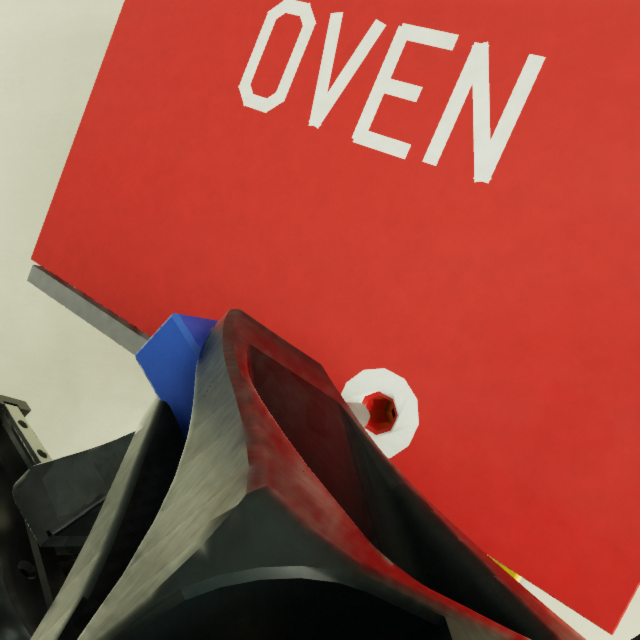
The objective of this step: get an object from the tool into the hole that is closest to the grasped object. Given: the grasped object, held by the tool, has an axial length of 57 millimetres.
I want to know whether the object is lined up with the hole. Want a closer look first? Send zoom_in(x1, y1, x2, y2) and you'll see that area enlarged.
zoom_in(300, 360, 410, 470)
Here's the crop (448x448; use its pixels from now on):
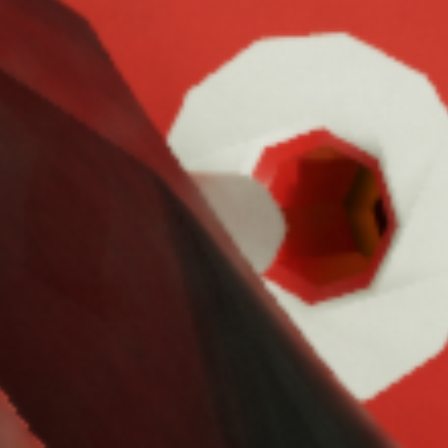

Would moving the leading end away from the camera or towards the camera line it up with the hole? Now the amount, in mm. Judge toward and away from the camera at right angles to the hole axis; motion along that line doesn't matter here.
Towards, 1.6 mm

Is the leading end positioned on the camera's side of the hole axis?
No

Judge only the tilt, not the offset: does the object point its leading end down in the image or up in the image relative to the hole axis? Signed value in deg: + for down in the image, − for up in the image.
1

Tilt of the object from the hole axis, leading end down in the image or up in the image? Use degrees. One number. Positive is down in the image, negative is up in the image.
1

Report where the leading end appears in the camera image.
[269, 226]

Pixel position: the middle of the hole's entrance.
[311, 216]

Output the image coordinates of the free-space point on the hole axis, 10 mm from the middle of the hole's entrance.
[230, 222]

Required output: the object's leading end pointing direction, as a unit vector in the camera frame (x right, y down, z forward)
[0.48, 0.11, 0.87]

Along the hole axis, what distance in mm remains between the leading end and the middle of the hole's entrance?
2.1 mm
